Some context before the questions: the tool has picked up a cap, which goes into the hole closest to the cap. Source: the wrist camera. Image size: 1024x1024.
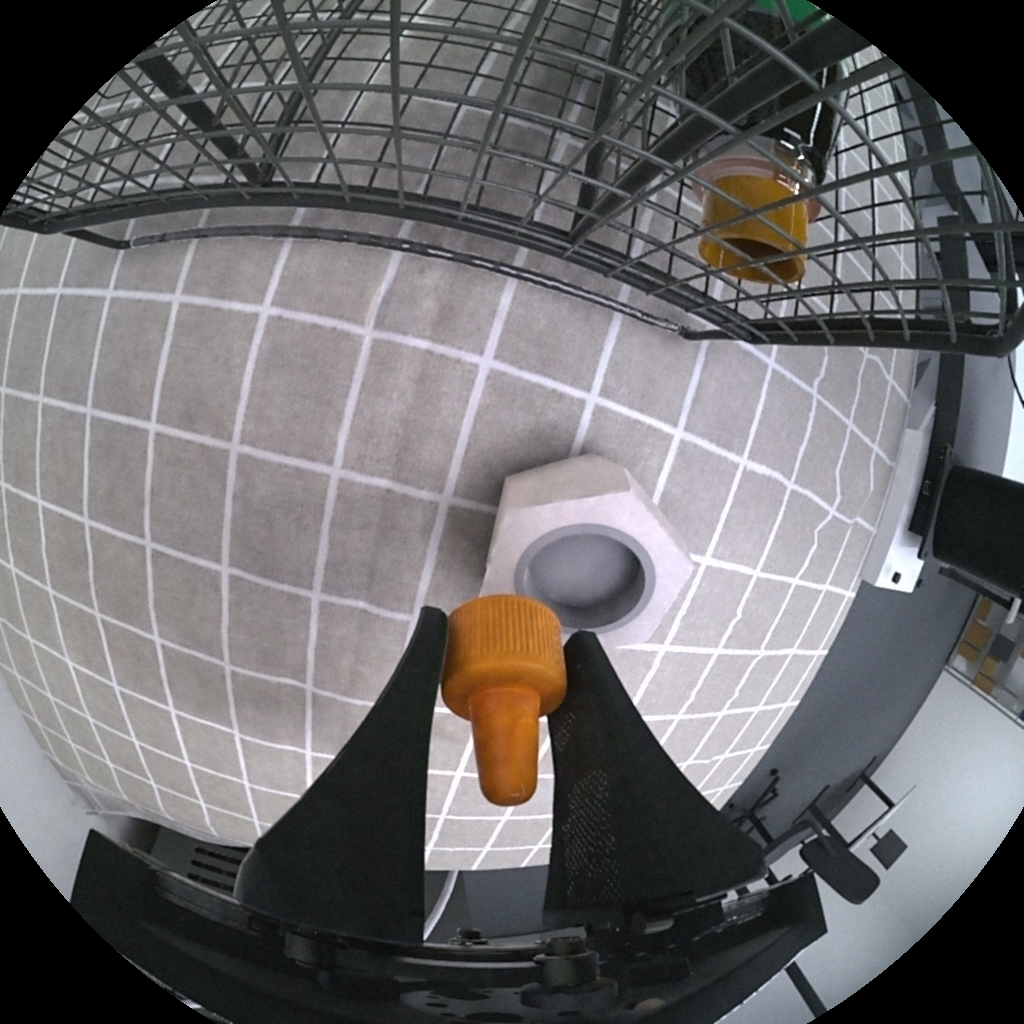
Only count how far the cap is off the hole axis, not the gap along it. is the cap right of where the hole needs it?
no
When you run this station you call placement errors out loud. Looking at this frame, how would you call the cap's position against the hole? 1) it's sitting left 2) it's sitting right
1
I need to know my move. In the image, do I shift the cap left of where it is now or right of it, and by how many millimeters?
Right of it, 22.1 mm
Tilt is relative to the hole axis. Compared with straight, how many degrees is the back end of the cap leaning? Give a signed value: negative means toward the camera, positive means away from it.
+3°
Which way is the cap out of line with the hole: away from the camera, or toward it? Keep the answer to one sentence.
It is out of line away from the camera.
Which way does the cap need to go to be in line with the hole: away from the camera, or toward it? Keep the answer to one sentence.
It needs to go toward the camera.
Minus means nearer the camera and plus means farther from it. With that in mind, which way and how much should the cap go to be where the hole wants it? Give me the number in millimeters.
-0.8 mm
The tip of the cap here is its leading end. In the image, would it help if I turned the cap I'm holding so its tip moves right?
Yes
